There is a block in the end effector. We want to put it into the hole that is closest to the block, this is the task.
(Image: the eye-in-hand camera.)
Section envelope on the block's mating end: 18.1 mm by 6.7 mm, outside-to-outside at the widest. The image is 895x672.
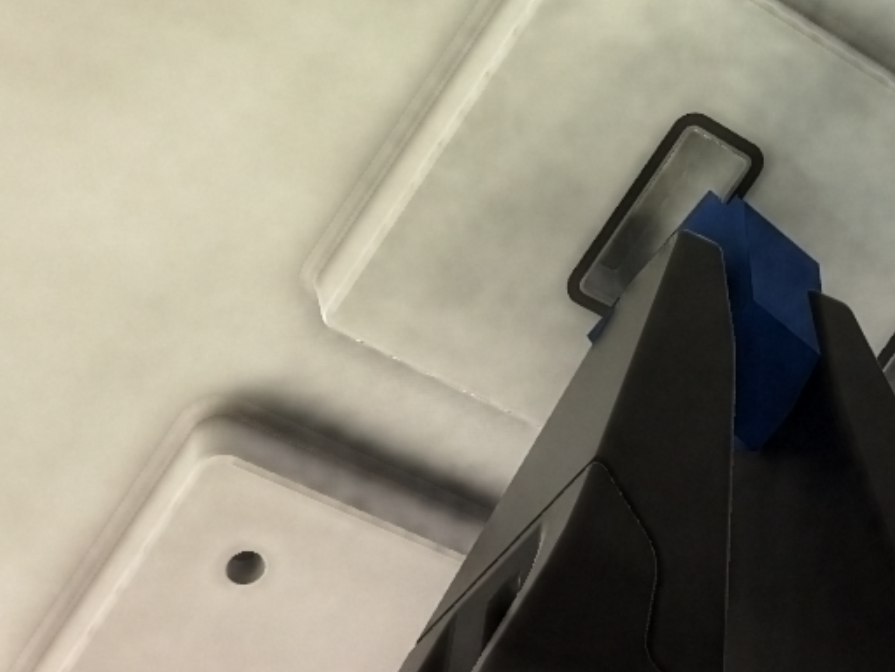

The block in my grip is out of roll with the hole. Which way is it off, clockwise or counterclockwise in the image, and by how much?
Clockwise, by 8.8°.

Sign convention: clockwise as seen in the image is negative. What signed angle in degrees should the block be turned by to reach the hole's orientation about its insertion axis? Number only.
8.8

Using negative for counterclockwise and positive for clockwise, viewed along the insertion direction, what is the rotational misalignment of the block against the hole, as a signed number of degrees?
+8.8°

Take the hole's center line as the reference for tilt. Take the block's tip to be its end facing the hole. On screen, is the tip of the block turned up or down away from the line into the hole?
down

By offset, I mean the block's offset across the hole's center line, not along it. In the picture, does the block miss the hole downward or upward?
It misses downward in the picture.

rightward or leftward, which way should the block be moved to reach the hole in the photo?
rightward

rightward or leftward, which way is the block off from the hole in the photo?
leftward

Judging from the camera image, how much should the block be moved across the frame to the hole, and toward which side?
2.1 mm toward the right
